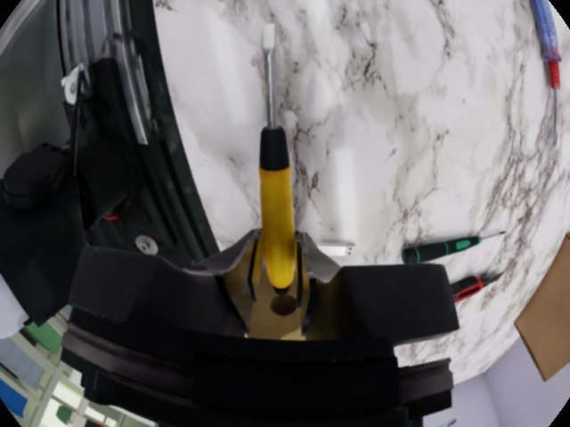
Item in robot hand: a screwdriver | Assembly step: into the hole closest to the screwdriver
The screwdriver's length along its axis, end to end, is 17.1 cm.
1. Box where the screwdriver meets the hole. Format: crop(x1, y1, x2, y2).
crop(220, 190, 370, 340)
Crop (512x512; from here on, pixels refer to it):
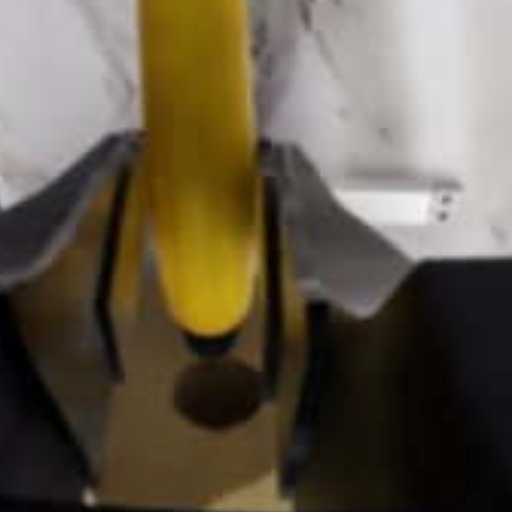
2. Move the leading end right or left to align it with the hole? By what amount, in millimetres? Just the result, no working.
0 mm
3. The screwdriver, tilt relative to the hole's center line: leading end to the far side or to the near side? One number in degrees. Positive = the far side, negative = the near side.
5
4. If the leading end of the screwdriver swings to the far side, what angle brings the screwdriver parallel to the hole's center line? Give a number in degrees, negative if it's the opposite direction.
-5
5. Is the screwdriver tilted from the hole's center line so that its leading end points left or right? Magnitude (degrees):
2 degrees left
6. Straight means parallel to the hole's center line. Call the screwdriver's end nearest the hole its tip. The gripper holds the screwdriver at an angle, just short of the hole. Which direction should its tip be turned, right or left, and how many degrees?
Right, 2 degrees
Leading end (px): (211, 345)
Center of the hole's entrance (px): (218, 391)
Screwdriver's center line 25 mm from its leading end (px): (207, 274)
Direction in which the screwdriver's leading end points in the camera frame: [0.03, 0.82, 0.57]
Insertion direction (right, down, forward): [0.07, 0.87, 0.50]
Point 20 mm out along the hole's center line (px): (212, 337)
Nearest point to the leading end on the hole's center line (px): (213, 346)
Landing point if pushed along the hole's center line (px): (217, 390)
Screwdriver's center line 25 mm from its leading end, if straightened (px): (202, 266)
